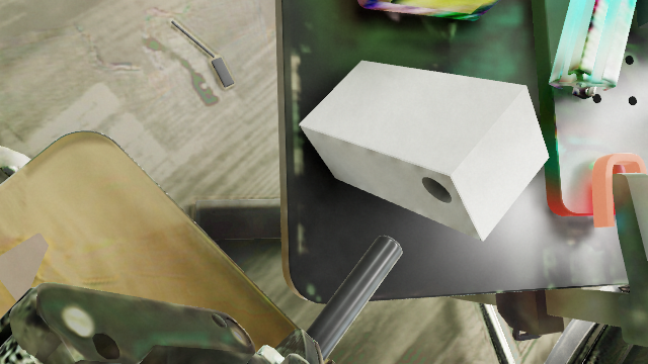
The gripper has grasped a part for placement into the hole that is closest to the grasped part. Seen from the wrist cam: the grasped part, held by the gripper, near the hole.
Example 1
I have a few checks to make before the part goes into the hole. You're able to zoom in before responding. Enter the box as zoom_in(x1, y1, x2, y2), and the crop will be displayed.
zoom_in(310, 100, 550, 340)
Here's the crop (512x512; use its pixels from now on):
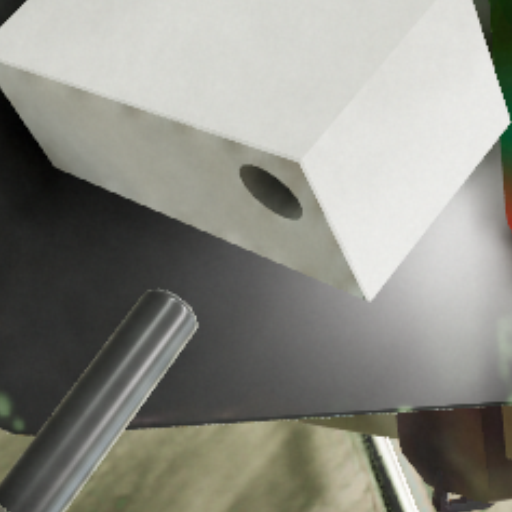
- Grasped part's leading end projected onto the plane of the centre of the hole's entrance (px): (278, 181)

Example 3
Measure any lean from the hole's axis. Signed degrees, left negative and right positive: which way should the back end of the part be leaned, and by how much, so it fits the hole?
-3.5°
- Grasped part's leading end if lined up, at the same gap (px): (169, 312)
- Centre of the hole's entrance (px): (270, 192)
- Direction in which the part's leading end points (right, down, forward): [0.59, -0.70, 0.40]
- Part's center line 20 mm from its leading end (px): (107, 396)

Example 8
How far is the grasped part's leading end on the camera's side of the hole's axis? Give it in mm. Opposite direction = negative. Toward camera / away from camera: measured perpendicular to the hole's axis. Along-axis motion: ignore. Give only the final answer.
6.2

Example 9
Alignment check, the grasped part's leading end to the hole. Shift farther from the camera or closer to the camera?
Farther

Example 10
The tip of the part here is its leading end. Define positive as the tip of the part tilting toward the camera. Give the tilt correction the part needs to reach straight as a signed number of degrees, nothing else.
7.6

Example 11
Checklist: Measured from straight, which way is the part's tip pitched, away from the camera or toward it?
The tip is pitched 7.6° away from the camera.
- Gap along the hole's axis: 29.4 mm
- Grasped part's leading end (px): (174, 305)
